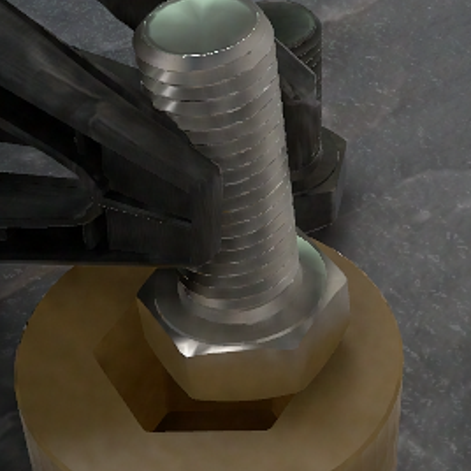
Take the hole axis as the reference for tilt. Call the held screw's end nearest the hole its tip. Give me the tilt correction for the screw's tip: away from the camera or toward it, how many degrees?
Away from the camera, 4°
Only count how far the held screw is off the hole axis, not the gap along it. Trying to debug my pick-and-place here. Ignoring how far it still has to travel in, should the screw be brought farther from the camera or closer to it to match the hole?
Closer
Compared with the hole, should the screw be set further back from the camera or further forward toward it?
Further forward
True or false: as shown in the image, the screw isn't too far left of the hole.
True
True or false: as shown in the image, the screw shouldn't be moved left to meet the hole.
False
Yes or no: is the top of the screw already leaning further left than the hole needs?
yes
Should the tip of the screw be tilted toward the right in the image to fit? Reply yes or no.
no
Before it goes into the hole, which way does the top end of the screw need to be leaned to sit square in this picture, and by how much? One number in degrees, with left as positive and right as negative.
-4°
